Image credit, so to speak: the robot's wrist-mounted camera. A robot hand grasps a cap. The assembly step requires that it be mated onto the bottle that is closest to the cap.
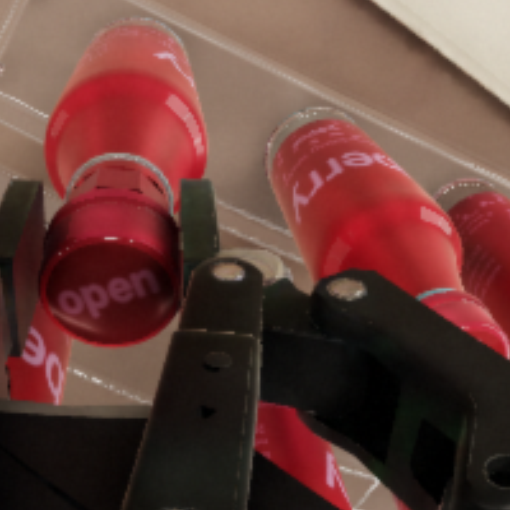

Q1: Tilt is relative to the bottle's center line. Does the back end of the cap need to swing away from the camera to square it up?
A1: No
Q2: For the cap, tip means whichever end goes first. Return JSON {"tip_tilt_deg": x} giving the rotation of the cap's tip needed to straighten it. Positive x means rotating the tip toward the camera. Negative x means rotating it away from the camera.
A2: {"tip_tilt_deg": -7}
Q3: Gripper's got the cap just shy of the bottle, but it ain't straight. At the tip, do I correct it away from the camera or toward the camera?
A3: Away
